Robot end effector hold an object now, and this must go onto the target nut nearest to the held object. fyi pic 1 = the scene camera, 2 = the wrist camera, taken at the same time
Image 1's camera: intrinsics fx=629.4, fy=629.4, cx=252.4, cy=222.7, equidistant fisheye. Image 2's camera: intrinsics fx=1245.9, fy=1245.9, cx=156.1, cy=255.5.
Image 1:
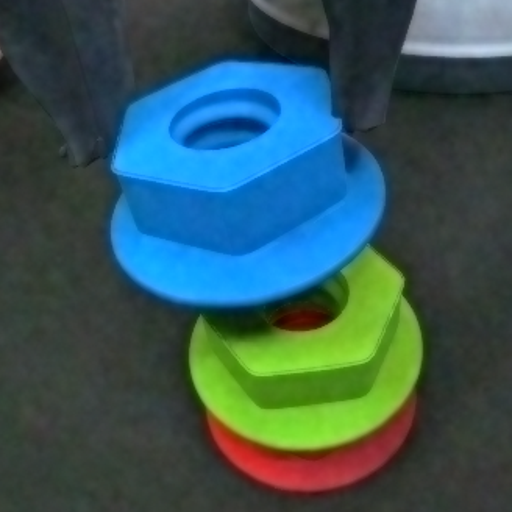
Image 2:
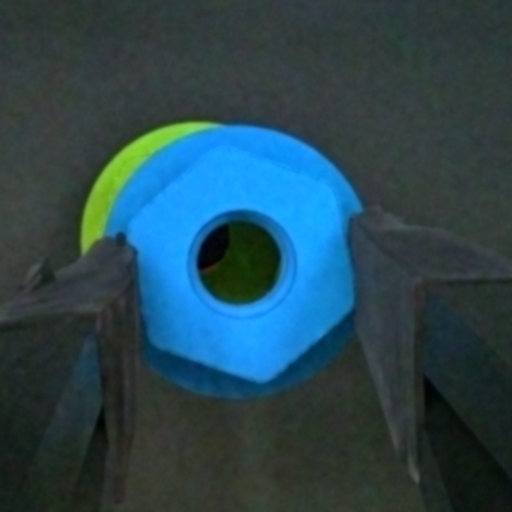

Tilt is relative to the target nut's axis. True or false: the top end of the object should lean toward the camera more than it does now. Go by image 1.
True
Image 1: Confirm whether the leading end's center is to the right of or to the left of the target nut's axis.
Left
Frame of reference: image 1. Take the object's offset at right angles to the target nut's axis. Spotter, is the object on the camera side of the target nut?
No
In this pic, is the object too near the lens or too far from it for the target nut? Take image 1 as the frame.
Too far
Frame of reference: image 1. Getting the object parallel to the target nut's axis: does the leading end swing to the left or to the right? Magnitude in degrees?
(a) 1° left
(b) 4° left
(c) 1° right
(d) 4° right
b
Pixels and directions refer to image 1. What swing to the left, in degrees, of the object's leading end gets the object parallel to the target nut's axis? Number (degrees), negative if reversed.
4
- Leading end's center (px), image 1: (246, 205)
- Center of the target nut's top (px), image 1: (300, 290)
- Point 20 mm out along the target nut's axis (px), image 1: (289, 172)
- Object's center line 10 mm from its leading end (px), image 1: (229, 139)
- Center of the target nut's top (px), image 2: (192, 236)
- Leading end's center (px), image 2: (236, 262)
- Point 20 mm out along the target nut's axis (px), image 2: (181, 230)
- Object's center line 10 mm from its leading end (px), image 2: (240, 263)
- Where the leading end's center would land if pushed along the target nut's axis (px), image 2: (238, 263)
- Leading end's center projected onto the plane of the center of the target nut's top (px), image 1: (256, 268)
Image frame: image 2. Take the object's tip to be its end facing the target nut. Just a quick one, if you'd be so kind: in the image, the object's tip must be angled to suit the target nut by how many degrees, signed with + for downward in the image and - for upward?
+2°
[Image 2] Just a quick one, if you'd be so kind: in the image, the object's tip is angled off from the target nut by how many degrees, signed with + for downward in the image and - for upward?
-2°
